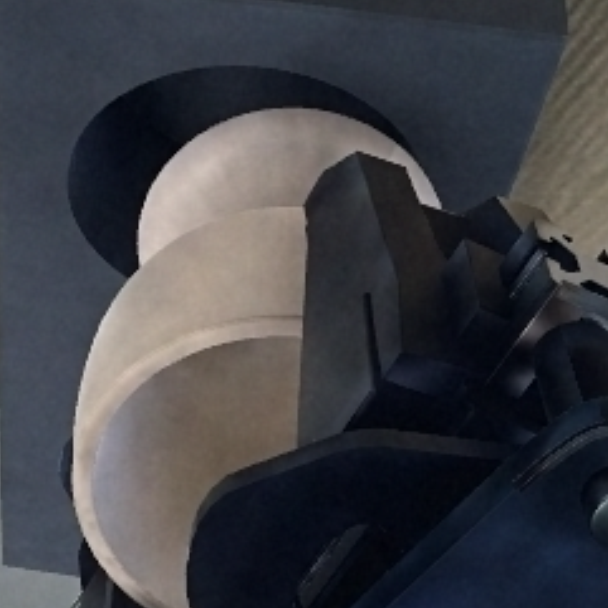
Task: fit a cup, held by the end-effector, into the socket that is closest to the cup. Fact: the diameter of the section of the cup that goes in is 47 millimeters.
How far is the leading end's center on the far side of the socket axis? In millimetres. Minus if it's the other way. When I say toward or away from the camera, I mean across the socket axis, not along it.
-0.9
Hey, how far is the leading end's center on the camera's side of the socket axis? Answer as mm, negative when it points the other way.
0.9
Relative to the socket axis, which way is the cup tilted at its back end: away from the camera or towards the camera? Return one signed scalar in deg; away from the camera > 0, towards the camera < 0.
-19
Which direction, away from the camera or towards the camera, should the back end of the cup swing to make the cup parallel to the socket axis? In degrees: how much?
19° away
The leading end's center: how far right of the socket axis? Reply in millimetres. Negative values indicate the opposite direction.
7.1
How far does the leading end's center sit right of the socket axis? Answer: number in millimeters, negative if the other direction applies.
7.1
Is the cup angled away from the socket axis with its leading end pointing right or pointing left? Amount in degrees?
1° left
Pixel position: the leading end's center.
(289, 243)
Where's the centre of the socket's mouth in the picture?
(243, 202)
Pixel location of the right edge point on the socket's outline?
(425, 218)
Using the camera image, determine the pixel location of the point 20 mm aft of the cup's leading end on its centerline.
(288, 318)
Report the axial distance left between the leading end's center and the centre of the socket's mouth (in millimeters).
7.9
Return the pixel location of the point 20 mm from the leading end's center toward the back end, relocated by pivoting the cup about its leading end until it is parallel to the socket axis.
(280, 354)
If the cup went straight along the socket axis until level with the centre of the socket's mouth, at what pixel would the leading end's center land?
(293, 202)
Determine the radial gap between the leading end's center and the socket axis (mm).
7.2
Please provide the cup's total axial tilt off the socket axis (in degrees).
19
